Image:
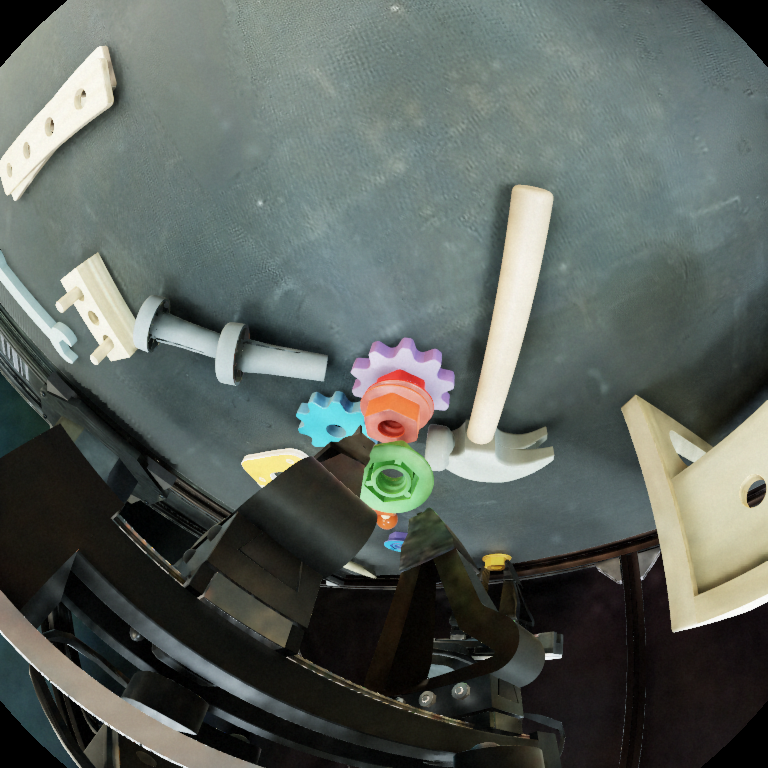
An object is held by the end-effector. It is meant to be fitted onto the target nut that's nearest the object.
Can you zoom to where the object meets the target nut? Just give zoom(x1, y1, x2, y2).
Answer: zoom(350, 370, 490, 510)
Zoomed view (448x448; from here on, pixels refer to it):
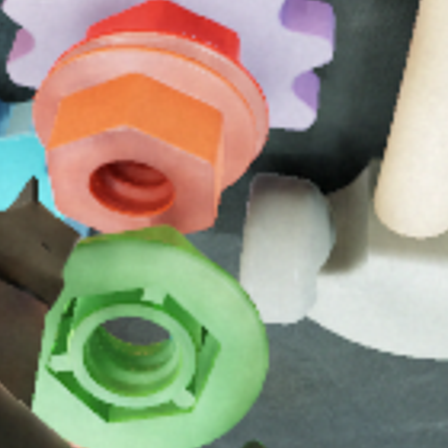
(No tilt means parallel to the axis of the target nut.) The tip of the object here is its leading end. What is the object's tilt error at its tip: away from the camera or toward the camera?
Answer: The tip is off by 25° away from the camera.
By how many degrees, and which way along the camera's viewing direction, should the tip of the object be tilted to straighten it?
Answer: 25° toward the camera
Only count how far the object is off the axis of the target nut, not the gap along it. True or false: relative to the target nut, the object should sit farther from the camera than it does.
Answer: False
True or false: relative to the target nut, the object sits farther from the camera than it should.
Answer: True
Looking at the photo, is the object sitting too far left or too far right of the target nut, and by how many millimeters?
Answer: Too far right, 4.5 mm
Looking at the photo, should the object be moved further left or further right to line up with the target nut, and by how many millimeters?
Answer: Further left, 4.5 mm
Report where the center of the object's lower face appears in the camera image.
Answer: (140, 306)
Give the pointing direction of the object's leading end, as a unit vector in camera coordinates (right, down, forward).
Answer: [0.11, -0.33, 0.94]
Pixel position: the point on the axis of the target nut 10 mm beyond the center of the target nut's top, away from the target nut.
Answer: (118, 245)
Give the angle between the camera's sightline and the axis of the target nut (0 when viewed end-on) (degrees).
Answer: 52°
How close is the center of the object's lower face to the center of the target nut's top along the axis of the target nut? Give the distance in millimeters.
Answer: 17.0 mm
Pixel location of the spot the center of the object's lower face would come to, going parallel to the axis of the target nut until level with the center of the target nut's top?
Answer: (158, 209)
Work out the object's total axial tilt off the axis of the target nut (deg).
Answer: 25°
